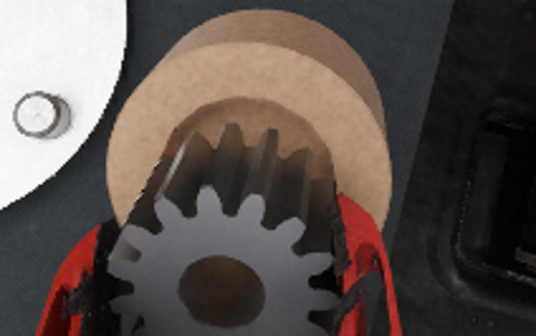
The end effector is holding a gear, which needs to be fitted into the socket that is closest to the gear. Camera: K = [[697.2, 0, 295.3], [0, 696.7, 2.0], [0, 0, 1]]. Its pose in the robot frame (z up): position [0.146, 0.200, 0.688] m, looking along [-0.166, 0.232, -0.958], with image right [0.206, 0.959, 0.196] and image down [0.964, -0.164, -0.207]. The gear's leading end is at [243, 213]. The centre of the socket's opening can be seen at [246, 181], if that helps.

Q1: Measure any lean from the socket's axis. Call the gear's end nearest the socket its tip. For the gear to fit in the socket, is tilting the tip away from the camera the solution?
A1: Yes
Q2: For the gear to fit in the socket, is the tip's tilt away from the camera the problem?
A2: No
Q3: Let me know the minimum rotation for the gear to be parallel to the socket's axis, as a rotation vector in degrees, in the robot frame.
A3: [-1, -3, -1]
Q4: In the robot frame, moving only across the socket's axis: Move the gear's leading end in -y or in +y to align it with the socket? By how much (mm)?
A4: -y, 2.8 mm
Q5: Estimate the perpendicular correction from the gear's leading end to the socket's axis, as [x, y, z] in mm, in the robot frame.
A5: [3.1, -2.8, -2.3]
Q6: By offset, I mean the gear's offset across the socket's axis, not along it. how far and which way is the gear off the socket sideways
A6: 1.3 mm right
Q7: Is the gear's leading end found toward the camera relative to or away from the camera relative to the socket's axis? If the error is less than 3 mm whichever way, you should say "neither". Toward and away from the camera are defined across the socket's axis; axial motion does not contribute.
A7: toward
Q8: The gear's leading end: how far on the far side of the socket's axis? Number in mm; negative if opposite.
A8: -4.5
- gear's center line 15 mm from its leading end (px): [231, 256]
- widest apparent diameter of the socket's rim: 178 px
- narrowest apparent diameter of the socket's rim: 162 px
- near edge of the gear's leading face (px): [269, 126]
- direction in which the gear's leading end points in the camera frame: [0.08, -0.27, 0.96]
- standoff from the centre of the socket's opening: 22.4 mm
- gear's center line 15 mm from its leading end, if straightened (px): [231, 252]
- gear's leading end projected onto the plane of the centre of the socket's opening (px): [256, 166]
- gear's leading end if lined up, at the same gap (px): [231, 229]
